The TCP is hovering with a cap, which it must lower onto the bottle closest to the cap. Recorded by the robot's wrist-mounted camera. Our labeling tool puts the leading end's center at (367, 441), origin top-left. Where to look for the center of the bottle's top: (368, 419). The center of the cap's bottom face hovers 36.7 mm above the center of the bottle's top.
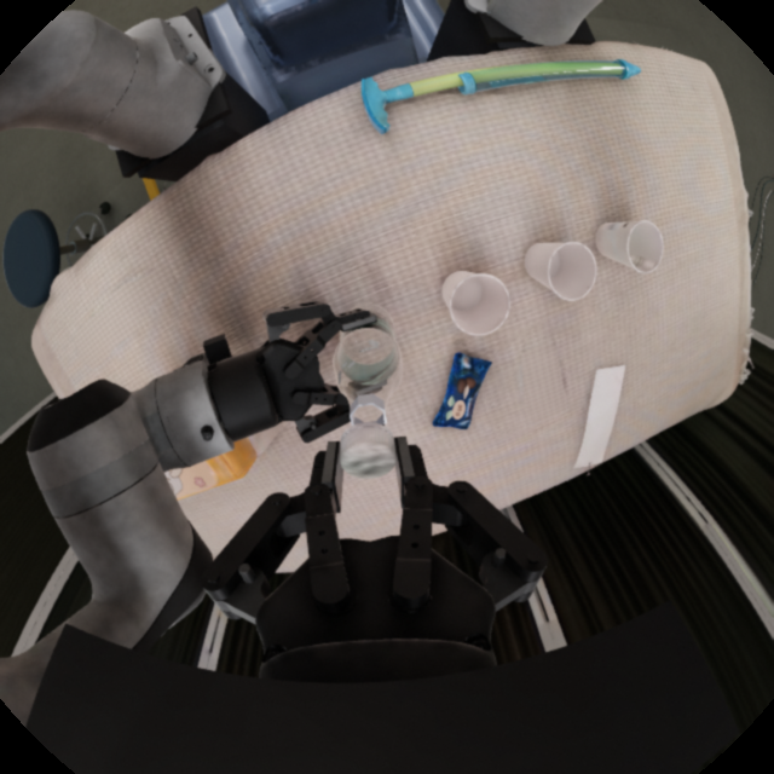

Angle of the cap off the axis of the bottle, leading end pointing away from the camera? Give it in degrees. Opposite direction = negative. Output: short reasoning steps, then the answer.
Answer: If it were straight, the cap would be seen about 36° from end-on
It's seen about 48° from end-on
Its back end leans 48 - 36 = 12° further from the camera, so its leading end points nearer to the camera
Final answer: -12
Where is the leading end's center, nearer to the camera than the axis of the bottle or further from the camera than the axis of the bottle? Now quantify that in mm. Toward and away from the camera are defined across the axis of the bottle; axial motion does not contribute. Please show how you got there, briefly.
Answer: Leading end at (367, 441), bottle at (368, 419)
Gap along the axis ≈ 36.7 mm
Pushed straight on, it lands at (367, 409)
Its miss has a component of 9.8 px nearer to the camera
Scale that way ≈ 1.25 px/mm
Offset = 9.8 / 1.25 = 7.8 mm
Final answer: Nearer, 7.8 mm
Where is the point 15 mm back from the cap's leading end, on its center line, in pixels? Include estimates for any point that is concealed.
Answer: (368, 460)
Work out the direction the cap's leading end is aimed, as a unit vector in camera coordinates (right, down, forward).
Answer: [-0.07, -0.63, 0.77]
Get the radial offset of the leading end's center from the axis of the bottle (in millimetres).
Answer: 7.9 mm
